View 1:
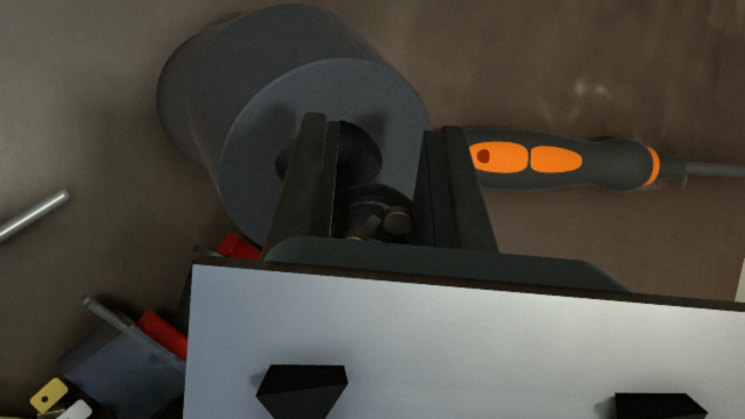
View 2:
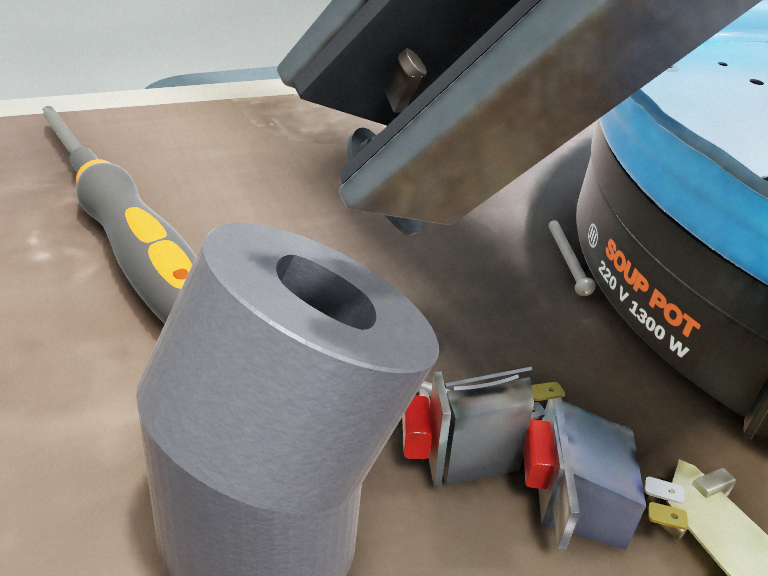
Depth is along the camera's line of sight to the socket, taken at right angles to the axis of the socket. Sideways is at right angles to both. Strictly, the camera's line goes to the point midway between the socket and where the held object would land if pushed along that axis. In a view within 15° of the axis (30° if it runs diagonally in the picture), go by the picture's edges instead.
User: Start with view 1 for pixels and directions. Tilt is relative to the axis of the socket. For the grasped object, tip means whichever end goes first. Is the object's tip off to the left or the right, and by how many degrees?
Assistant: The right, 23°
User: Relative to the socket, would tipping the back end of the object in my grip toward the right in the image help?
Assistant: Yes
